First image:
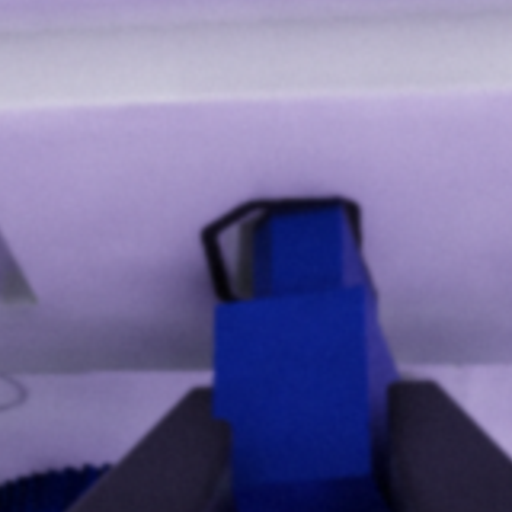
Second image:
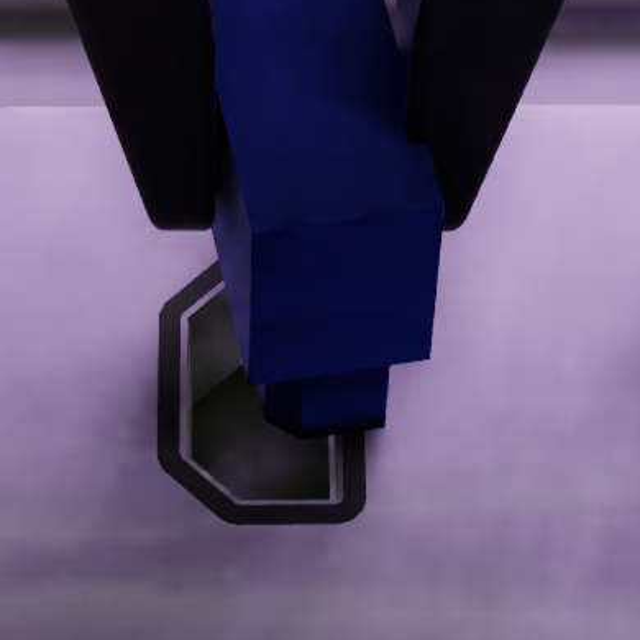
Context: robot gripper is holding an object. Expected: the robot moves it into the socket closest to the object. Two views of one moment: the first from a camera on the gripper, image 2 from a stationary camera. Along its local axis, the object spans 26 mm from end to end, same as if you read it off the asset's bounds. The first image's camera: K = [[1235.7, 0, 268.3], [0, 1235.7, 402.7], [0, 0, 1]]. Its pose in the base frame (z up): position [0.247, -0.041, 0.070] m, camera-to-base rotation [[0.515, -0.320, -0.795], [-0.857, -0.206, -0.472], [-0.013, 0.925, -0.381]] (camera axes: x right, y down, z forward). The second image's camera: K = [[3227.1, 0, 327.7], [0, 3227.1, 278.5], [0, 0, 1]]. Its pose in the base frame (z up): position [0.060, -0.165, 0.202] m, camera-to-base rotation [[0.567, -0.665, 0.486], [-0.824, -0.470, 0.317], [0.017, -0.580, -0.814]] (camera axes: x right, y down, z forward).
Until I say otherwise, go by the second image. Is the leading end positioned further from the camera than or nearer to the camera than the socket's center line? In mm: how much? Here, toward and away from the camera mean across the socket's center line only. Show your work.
The second image: leading end at (303, 340), socket at (260, 382)
The first image: leading end at (316, 254), socket at (284, 264)
Let g be the gap along the axis, d the offset away from the second image's camera, and s the offset to the right in the second image
s ≈ 3.0 mm
In the second image it looks 2.9 mm out along the axis: 0.55 g + 0.83 d - 0.01 s = 2.9
In the first image it looks -0.9 mm out along the axis: 0.88 g - 0.48 d - 0.03 s = -0.9
Solving: g = 0.7 mm, d = 3.0 mm
So: 3.0 mm further
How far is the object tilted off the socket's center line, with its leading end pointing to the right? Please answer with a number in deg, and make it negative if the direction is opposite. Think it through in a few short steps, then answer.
Leading end at (303, 340)
20 mm back along its center line: (312, 154)
If it were straight, that would be at (307, 166)
The difference has a component of 4.8 px to the right
At about 15.41 px/mm, that's 4.8 / 15.41 = 0.3 mm
Its rear end leans asin(0.3 / 20) = 1° that way, so its leading end points to the left
So: -1
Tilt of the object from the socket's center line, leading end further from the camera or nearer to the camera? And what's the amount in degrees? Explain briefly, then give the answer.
Leading end at (303, 340)
20 mm back along its center line: (312, 154)
If it were straight, that would be at (307, 166)
The difference has a component of 12.2 px further from the camera
At about 12.22 px/mm, that's 12.2 / 12.22 = 1.0 mm
Its rear end leans asin(1.0 / 20) = 3° that way, so its leading end points nearer to the camera
So: 3 deg nearer
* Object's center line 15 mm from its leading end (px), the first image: (319, 405)
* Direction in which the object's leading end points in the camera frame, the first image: [0.00, -0.90, 0.43]
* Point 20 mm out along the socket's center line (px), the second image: (260, 210)
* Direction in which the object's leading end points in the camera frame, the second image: [-0.03, 0.62, 0.78]
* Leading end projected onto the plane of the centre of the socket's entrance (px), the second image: (303, 346)
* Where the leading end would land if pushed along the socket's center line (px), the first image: (316, 247)
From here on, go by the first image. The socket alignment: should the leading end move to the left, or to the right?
Left
